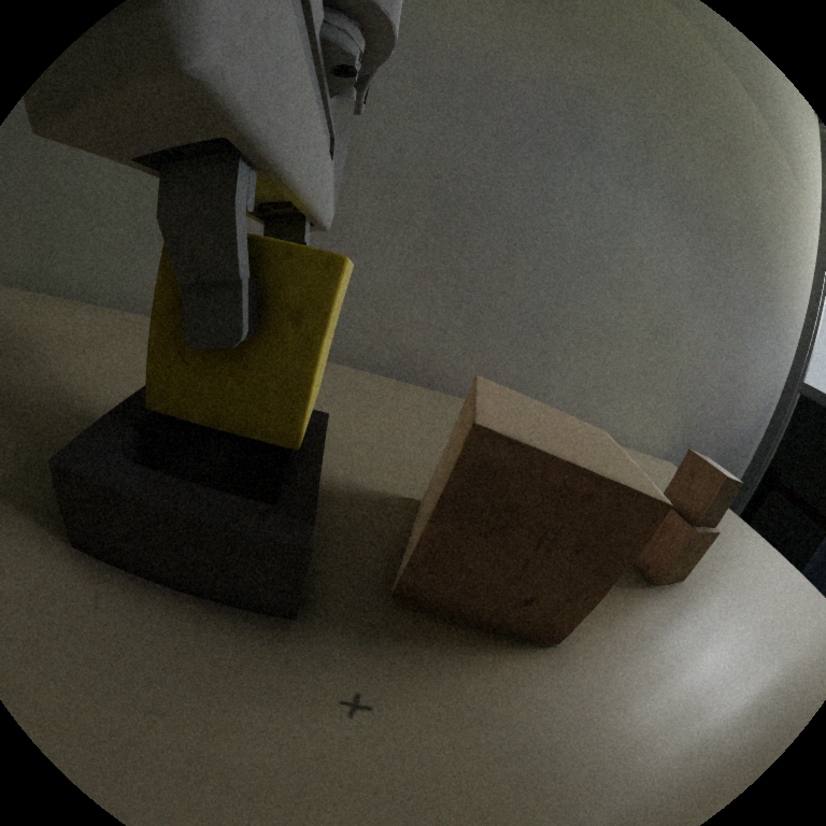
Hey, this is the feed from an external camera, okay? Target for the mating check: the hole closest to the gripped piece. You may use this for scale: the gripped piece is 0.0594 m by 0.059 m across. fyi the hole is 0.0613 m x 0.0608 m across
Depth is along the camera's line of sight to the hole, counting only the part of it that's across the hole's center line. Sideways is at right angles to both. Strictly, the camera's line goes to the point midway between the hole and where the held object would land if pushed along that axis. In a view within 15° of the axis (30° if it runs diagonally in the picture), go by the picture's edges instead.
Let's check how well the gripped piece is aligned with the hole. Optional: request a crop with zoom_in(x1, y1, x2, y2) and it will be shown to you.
zoom_in(0, 140, 440, 580)
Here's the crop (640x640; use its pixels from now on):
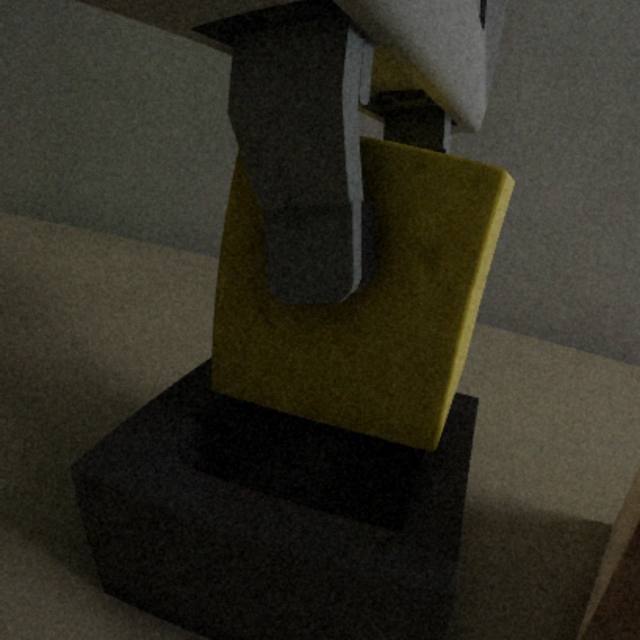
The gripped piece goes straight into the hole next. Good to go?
No. Move the gripped piece 9.3 mm left and 14.9 mm toward the camera. Then slide it straight in.
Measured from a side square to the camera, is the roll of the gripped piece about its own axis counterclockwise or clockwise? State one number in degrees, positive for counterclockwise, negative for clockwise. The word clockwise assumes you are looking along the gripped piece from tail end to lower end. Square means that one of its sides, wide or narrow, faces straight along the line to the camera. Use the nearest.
-15
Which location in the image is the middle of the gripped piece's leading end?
(352, 377)
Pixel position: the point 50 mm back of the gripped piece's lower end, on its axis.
(387, 199)
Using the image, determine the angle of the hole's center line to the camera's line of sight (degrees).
59°
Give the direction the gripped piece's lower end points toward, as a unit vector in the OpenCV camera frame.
[-0.31, 0.89, 0.33]
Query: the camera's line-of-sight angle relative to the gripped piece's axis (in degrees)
66°
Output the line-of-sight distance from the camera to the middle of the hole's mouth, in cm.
13.8 cm
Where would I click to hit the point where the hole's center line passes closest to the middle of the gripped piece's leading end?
(315, 396)
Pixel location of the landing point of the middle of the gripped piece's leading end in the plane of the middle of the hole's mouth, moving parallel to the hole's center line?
(347, 407)
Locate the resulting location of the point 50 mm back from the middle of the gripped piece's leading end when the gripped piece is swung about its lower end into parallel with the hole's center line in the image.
(391, 200)
